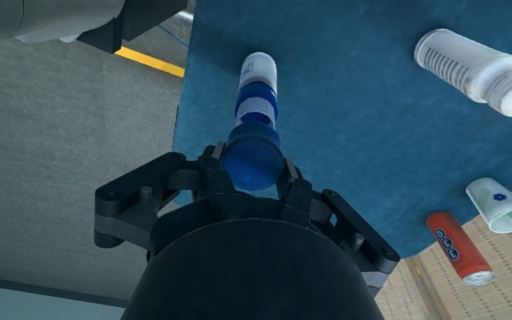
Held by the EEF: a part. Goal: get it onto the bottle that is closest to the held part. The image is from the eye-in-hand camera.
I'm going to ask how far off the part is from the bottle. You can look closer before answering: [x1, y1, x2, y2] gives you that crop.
[190, 60, 310, 180]
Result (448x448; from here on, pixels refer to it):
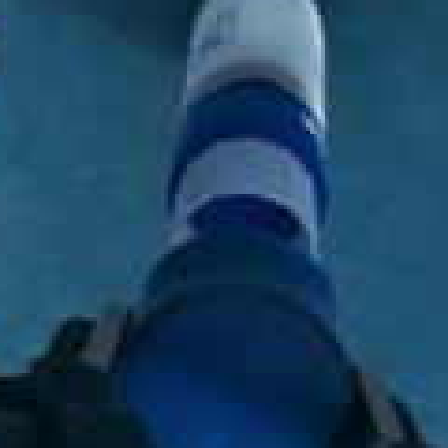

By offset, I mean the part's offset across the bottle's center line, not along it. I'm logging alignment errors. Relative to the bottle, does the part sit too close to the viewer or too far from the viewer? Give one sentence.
It sits too close to the viewer.

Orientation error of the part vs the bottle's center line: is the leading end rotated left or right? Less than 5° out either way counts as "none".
none

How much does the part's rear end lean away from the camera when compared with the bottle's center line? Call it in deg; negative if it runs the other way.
-6

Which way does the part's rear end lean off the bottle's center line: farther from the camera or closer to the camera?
Closer
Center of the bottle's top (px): (243, 255)
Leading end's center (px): (238, 321)
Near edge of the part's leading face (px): (244, 227)
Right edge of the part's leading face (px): (339, 328)
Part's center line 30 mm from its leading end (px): (233, 394)
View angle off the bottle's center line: 32°
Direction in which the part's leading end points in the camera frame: [0.03, -0.54, 0.84]
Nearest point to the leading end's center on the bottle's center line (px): (238, 332)
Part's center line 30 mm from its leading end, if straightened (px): (232, 407)
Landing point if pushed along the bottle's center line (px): (243, 245)
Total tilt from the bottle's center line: 6°
